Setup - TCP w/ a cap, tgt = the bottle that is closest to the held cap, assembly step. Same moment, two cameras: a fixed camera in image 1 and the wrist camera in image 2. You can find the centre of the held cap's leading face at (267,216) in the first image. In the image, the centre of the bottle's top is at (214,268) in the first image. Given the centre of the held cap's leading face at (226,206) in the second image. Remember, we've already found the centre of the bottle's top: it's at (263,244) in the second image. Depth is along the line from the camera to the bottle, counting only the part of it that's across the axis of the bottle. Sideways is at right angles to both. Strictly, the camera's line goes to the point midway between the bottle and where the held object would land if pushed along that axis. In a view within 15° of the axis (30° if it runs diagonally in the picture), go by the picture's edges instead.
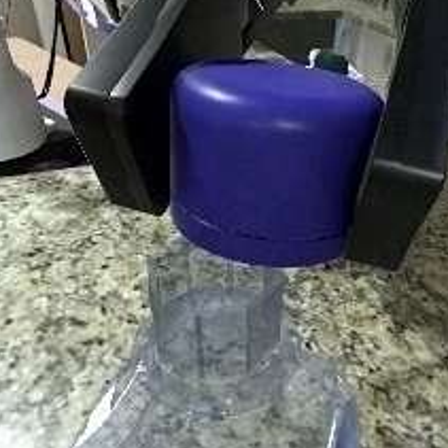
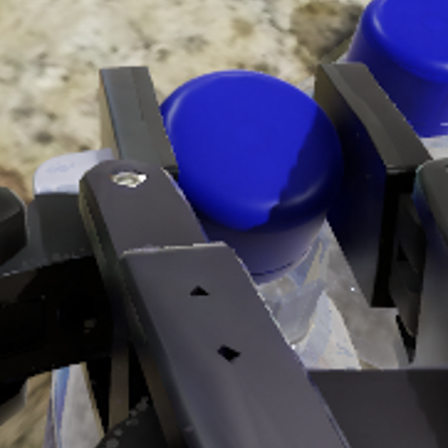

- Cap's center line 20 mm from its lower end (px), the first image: (283,81)
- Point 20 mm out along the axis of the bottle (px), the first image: (210,160)
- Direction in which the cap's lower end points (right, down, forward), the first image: [-0.13, 0.84, 0.53]
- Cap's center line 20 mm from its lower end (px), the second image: (248,137)
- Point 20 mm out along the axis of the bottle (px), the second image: (289,170)
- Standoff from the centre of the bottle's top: 11.6 mm
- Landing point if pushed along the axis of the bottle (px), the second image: (214,247)
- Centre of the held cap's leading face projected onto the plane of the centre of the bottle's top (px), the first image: (265,274)

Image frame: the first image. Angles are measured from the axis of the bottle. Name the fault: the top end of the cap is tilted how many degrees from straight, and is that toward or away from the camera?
6 degrees away from the camera

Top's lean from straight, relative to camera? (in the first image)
6° away from the camera.

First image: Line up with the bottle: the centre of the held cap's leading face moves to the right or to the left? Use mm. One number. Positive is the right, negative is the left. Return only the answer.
-8.5

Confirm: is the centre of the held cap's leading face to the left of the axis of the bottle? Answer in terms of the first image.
No

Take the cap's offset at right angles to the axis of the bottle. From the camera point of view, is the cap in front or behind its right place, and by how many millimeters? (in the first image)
In front, 1.7 mm

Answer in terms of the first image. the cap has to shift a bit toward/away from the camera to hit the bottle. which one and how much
away, 1.7 mm
